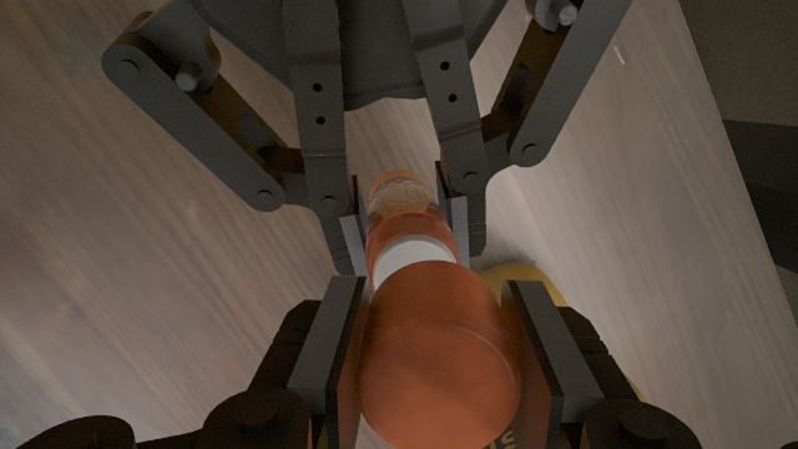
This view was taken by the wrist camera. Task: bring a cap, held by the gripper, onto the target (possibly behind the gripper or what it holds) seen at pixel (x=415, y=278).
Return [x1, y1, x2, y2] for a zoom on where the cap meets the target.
[330, 140, 630, 440]
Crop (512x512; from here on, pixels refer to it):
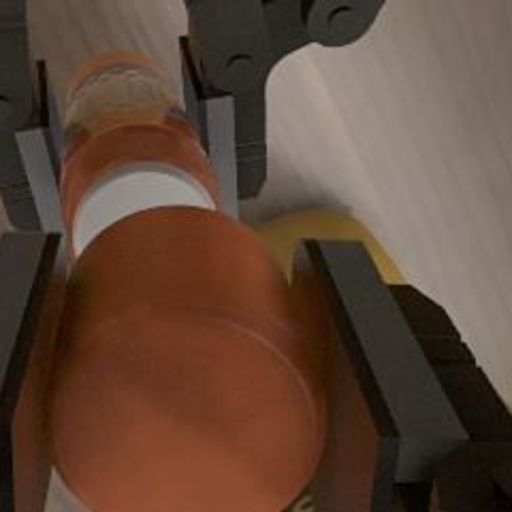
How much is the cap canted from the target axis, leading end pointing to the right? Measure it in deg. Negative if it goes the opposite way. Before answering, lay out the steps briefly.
Leading end at (176, 309)
20 mm back along its center line: (182, 404)
If it were straight, that would be at (196, 399)
The difference has a component of 14.8 px to the left
At about 10.12 px/mm, that's 14.8 / 10.12 = 1.5 mm
Its tail end leans asin(1.5 / 20) = 4° that way, so its leading end points to the right
So: 4
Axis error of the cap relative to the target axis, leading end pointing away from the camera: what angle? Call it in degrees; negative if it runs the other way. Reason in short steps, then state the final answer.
If it were straight, the cap would be seen about 27° from end-on
It's seen about 28° from end-on
Its tail end leans 28 - 27 = 1° further from the camera, so its leading end points nearer to the camera
So: -1
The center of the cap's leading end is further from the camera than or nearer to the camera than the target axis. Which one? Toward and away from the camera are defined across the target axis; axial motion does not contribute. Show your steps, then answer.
Leading end at (176, 309), target at (146, 236)
Gap along the axis ≈ 28.8 mm
Pushed straight on, it lands at (158, 225)
Its miss has a component of 8.1 px nearer to the camera
Scale that way ≈ 6.1 px/mm
Offset = 8.1 / 6.1 = 1.3 mm
So: Nearer
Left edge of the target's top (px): (73, 250)
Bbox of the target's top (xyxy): [72, 166, 219, 303]
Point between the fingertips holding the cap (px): (179, 337)
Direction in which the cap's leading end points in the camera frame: [0.04, -0.29, 0.96]
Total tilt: 4 degrees
